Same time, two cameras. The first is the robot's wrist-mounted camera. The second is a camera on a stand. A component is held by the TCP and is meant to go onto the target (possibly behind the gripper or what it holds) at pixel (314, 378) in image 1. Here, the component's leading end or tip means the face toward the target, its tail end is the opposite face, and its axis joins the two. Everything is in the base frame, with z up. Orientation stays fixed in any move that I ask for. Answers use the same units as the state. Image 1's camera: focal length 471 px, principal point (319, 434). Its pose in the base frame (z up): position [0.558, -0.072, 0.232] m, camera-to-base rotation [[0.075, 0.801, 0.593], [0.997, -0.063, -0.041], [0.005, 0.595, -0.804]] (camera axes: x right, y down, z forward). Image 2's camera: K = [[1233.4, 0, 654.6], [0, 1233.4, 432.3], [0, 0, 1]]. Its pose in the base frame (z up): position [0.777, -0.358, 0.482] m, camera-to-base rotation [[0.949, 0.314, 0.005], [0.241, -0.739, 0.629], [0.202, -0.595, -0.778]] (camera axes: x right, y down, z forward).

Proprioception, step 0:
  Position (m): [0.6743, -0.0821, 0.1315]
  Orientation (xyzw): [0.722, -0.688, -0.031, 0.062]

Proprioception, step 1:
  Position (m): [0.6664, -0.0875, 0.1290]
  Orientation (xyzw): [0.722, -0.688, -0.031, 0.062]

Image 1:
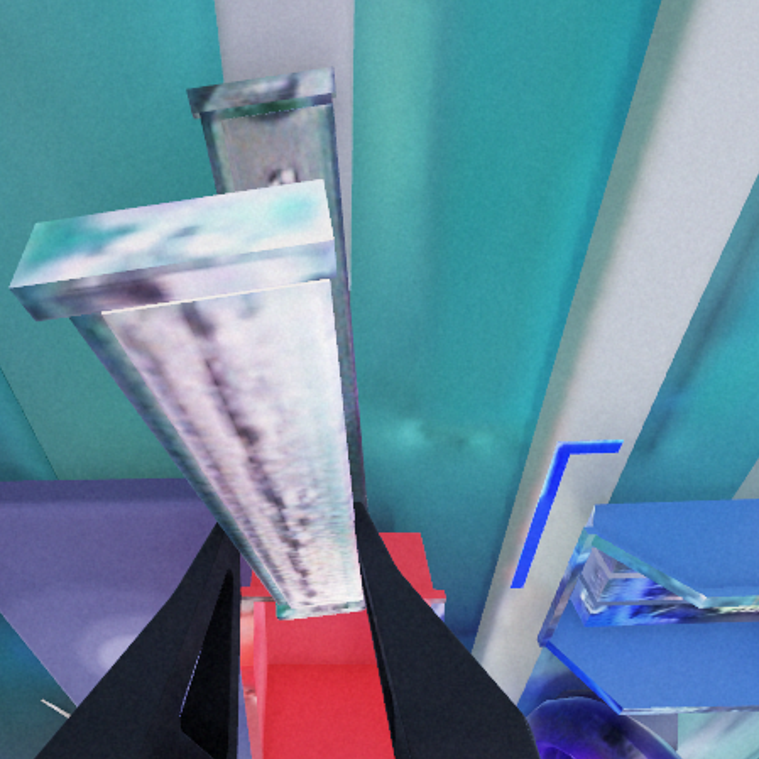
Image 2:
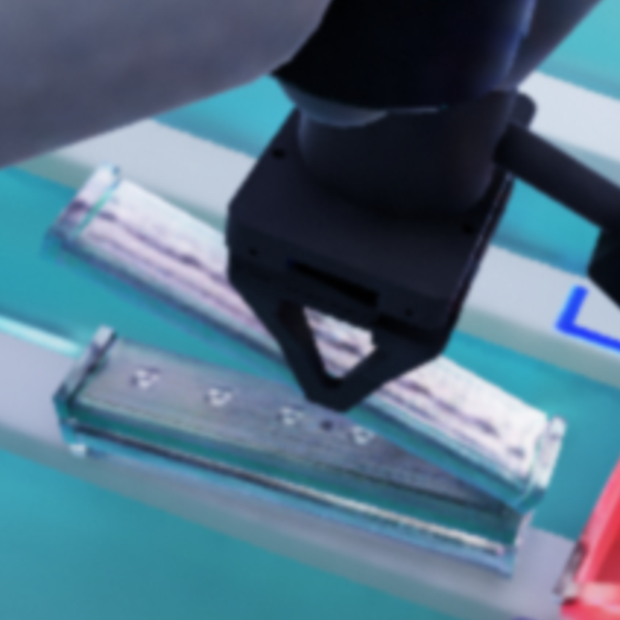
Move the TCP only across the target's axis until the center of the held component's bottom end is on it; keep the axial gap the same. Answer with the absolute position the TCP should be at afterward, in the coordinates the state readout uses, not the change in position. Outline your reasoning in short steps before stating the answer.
Now at [0.6664, -0.0875, 0.1290]
Move by [-0.0084, 0.0088, 0.0000]
x: 0.6664 - 0.0084 = 0.6580
y: -0.0875 + 0.0088 = -0.0787
z: 0.1290 + 0.0000 = 0.1290
Answer: [0.6580, -0.0787, 0.1290]
